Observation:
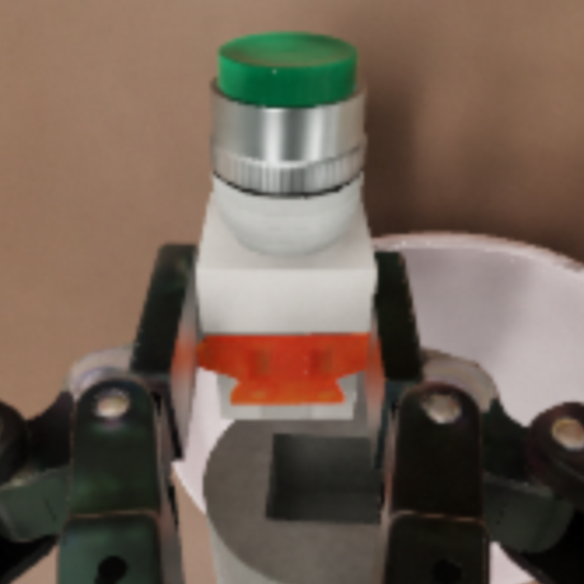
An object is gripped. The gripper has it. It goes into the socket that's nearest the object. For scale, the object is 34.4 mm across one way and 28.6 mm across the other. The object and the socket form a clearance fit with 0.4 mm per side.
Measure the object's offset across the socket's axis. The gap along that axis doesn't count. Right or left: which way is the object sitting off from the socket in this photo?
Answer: left
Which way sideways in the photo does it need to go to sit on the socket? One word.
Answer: right
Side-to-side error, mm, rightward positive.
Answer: -13.2 mm
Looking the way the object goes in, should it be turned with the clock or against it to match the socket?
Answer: With it
